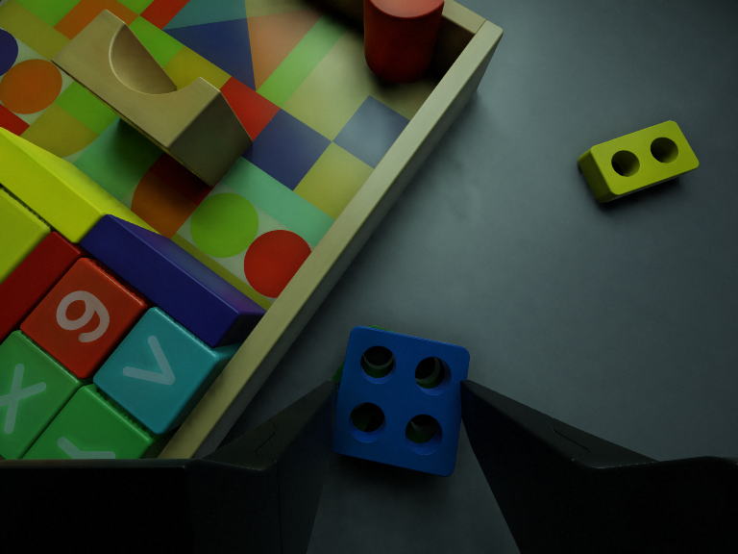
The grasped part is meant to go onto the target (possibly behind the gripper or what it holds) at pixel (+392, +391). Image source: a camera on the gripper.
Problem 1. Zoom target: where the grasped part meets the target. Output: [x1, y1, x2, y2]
[220, 274, 500, 554]
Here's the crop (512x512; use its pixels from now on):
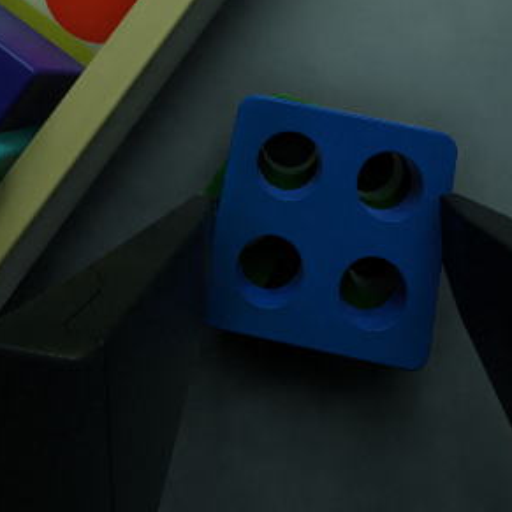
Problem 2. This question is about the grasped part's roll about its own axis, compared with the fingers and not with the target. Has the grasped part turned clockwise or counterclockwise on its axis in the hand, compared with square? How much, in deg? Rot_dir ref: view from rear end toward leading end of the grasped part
clockwise, 12 degrees
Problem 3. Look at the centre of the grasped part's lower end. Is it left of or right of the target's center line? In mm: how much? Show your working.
Leading end at [326, 216], target at [315, 215]
Gap along the axis ≈ 3.8 mm
Pushed straight on, it lands at [324, 211]
Its miss has a component of 9.0 px right
Scale that way ≈ 4.59 px/mm
Offset = 9.0 / 4.59 = 2.0 mm
Answer: right, 2.0 mm
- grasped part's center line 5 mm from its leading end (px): [328, 223]
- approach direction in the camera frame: [0.00, 0.15, 0.99]
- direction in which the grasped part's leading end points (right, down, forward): [0.00, 0.15, 0.99]
